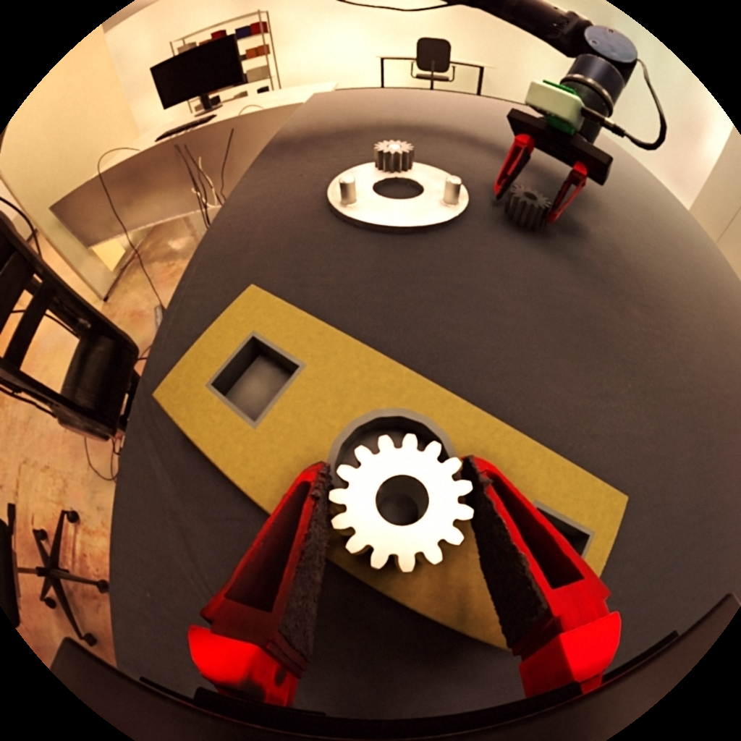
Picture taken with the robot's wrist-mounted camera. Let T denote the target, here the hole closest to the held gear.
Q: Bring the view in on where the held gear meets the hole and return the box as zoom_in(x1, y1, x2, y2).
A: zoom_in(260, 360, 550, 650)
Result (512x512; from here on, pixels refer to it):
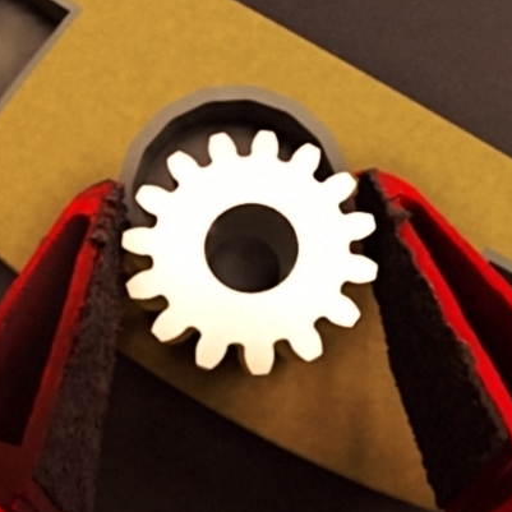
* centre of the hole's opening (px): (235, 196)
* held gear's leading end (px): (243, 270)
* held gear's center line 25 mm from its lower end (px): (251, 247)
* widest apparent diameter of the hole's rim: 206 px
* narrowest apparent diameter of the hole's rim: 199 px
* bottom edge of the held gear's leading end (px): (245, 372)
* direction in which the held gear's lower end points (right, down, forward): [0.03, 0.59, 0.81]
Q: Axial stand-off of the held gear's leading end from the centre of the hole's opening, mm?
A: Hard to tell when looking along the axis: probably 0 to 10 mm. A look from the side would settle it.
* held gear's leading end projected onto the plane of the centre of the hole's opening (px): (242, 271)
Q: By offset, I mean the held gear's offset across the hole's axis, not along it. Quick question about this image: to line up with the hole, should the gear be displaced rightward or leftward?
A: It should be displaced leftward.
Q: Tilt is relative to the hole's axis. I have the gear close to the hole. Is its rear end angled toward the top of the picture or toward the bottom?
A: Top
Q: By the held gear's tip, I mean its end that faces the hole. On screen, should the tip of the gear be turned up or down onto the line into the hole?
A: up
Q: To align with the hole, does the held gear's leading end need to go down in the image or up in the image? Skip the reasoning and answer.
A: up
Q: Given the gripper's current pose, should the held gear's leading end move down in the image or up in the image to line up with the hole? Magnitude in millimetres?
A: up, 16 mm
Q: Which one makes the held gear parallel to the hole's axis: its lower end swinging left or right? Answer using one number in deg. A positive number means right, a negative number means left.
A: 0.0
